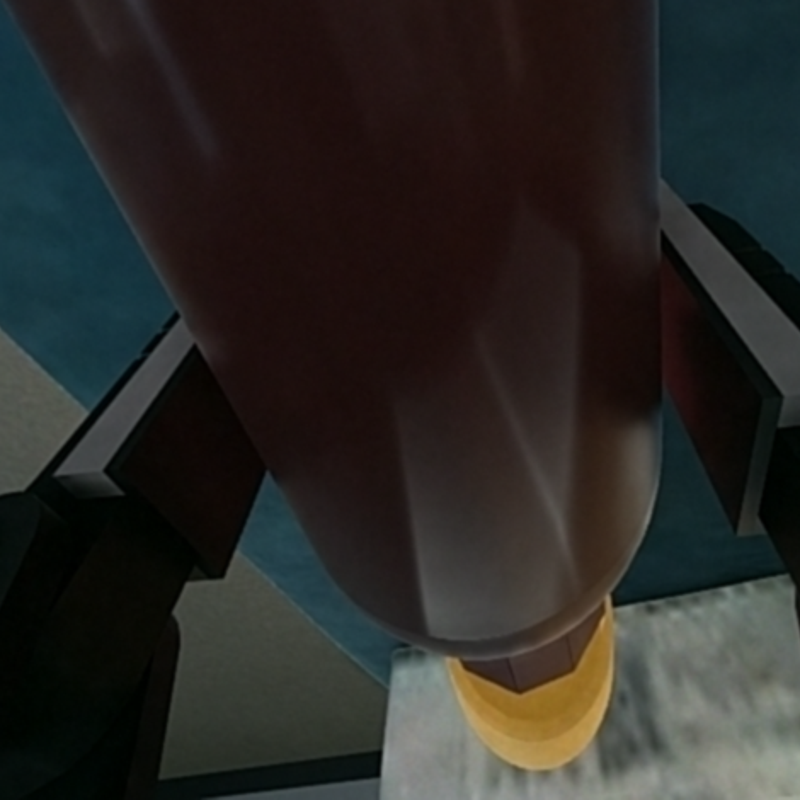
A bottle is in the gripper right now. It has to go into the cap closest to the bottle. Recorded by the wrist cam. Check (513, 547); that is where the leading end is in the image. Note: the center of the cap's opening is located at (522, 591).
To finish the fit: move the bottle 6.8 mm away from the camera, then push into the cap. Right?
No. Swing the bottle's back end 3° right, pivoting on its leading end. Then make that move, and guide it straight in.
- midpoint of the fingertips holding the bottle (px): (455, 262)
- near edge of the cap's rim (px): (541, 721)
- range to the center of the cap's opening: 15.2 cm
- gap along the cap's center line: 33.9 mm
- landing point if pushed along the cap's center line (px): (526, 632)
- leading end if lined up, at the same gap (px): (510, 508)
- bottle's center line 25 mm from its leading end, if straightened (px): (501, 468)
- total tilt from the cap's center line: 3°
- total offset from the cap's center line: 6.8 mm
